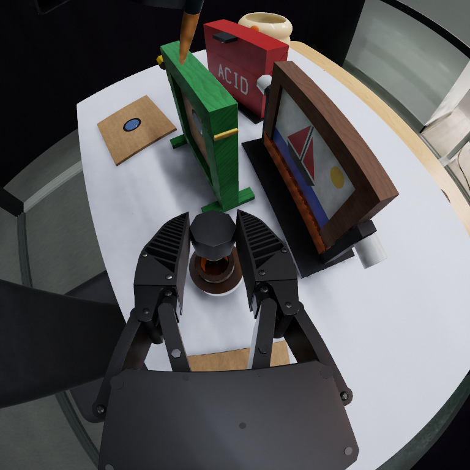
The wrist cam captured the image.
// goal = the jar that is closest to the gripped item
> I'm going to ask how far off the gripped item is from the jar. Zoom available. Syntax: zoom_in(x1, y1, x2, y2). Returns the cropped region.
zoom_in(170, 200, 270, 300)
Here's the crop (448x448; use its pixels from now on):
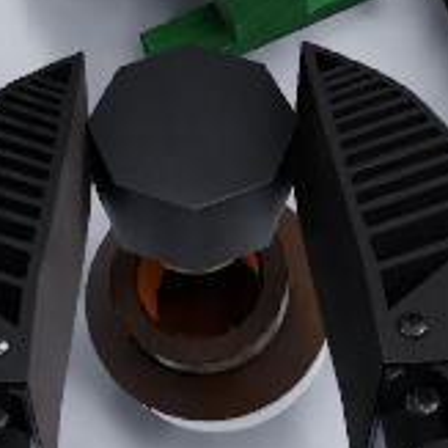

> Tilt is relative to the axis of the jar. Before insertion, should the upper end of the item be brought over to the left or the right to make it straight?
left

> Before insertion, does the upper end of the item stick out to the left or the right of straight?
right

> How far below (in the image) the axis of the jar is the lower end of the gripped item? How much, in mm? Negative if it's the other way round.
-4.0

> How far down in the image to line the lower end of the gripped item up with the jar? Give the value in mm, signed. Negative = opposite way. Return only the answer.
+4.0

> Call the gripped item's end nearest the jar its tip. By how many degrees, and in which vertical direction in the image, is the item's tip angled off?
17° down

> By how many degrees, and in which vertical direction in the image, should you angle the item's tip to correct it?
17° up

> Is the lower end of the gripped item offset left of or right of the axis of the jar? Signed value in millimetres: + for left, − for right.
-1.6

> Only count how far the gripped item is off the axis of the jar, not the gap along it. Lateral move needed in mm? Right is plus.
-1.6 mm

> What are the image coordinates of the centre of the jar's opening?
x=197, y=275

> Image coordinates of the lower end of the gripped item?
x=195, y=226

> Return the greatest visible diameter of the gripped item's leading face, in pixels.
117 px

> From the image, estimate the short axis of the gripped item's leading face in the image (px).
97 px

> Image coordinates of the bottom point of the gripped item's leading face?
x=193, y=276

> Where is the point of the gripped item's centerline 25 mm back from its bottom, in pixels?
x=192, y=137

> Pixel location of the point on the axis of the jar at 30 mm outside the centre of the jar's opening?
x=178, y=233

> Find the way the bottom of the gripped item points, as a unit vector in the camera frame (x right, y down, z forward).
[-0.06, 0.60, 0.80]

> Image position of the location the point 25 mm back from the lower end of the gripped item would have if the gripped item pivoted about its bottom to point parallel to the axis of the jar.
x=178, y=180

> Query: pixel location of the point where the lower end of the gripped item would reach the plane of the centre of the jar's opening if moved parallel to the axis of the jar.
x=206, y=254
